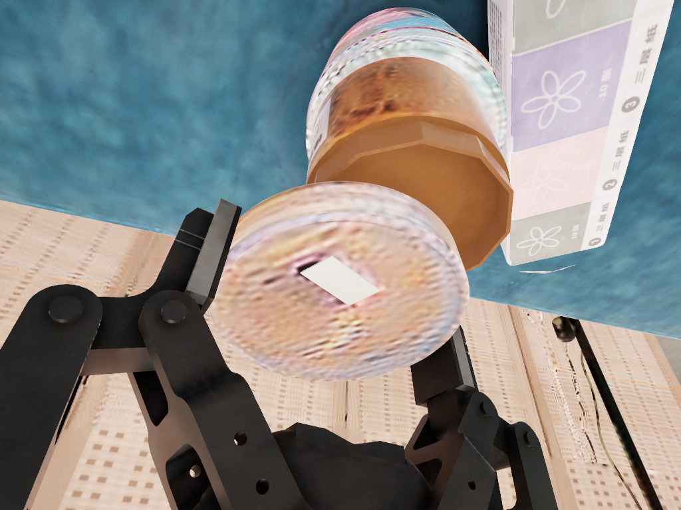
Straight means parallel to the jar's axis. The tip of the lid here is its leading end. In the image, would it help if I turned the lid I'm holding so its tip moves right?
Yes
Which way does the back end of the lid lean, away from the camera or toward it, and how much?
Toward the camera, 6 degrees.
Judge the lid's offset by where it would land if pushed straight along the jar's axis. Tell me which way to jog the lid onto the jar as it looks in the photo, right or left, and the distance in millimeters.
Right, 25 millimeters
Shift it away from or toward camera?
Toward
